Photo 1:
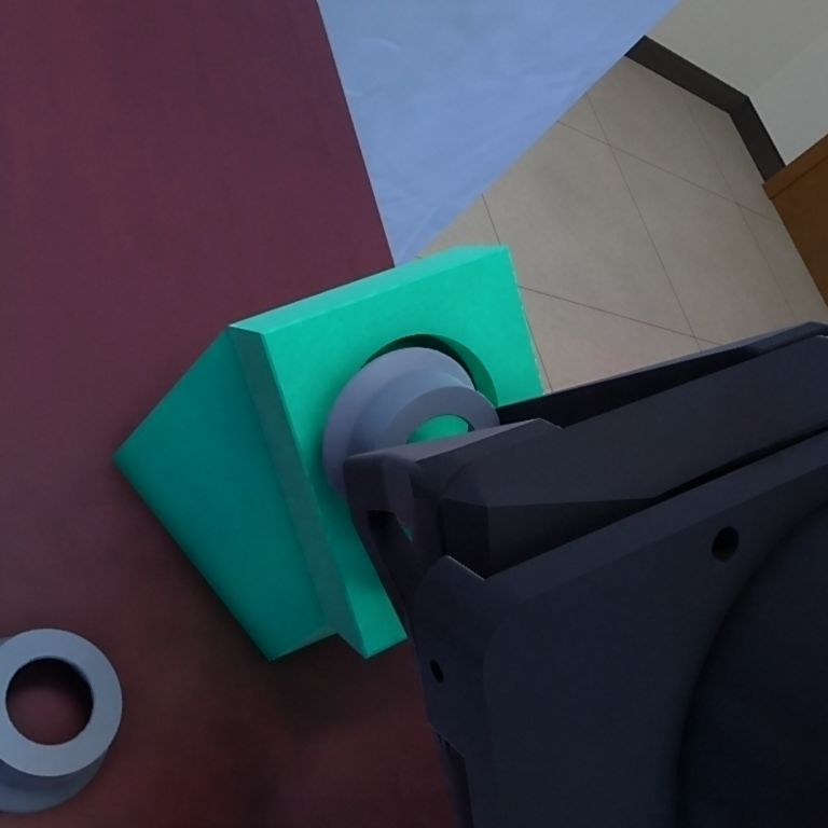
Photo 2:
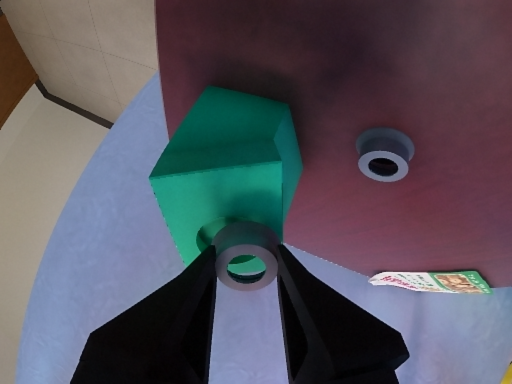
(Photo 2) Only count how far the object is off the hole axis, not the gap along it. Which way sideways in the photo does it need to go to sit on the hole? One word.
left
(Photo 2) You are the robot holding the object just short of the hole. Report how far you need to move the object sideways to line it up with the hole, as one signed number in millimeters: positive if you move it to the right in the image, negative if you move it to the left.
-8.0 mm
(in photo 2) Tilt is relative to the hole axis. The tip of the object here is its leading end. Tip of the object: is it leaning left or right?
Right.
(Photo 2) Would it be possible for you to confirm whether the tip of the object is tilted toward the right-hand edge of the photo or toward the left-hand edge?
It is tilted toward the right-hand edge.
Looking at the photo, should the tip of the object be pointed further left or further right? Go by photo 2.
It should be pointed further left.
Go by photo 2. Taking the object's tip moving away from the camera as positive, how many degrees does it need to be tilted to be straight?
-12°
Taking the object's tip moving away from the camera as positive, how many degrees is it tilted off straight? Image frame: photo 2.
12°
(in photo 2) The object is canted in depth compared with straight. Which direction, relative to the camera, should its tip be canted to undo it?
Toward the camera
